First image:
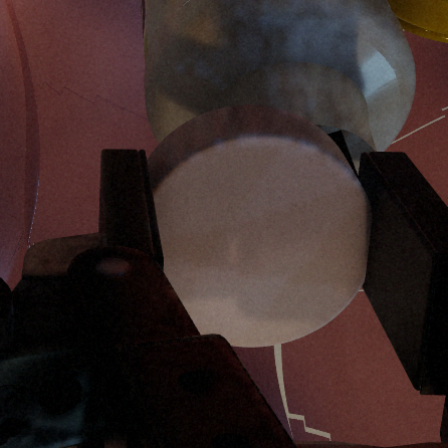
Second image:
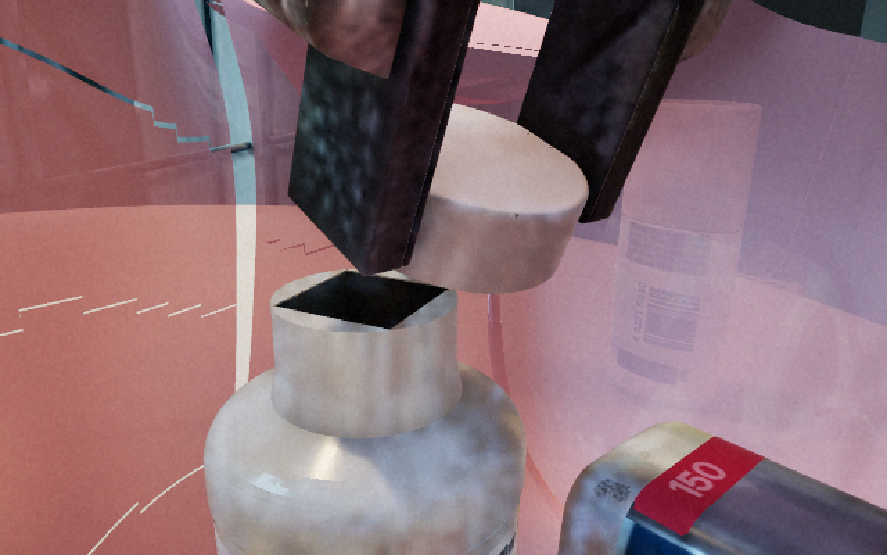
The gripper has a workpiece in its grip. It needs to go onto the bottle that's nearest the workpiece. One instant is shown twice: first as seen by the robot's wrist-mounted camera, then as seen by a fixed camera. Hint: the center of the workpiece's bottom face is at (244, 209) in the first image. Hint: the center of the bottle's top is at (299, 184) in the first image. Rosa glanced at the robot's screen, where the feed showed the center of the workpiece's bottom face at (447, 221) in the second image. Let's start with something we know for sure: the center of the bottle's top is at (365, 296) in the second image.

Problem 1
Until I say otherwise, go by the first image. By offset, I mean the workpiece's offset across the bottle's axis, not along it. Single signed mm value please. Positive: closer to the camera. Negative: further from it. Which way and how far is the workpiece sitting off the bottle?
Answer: 8.9

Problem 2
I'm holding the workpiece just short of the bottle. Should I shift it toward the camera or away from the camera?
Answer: I should shift it away from the camera.

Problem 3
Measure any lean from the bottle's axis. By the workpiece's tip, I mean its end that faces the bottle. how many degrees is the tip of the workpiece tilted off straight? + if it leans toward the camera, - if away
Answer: -20°

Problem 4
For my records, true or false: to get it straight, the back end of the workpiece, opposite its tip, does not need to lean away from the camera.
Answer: False

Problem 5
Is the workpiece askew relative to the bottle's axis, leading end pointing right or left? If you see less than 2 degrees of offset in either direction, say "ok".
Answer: Left

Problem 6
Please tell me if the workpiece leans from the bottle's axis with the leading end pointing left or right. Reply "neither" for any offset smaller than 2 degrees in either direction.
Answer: Left
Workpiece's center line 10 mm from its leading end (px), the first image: (252, 236)
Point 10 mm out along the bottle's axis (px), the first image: (309, 225)
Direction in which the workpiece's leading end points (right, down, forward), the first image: [0.03, -0.31, 0.95]
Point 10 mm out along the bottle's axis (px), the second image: (364, 236)
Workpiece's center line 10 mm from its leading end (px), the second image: (464, 166)
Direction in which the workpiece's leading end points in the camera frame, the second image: [-0.26, 0.80, 0.54]
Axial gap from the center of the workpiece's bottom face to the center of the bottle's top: 11.8 mm
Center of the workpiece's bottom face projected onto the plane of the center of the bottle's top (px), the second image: (446, 289)
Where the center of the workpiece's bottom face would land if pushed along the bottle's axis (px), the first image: (236, 161)
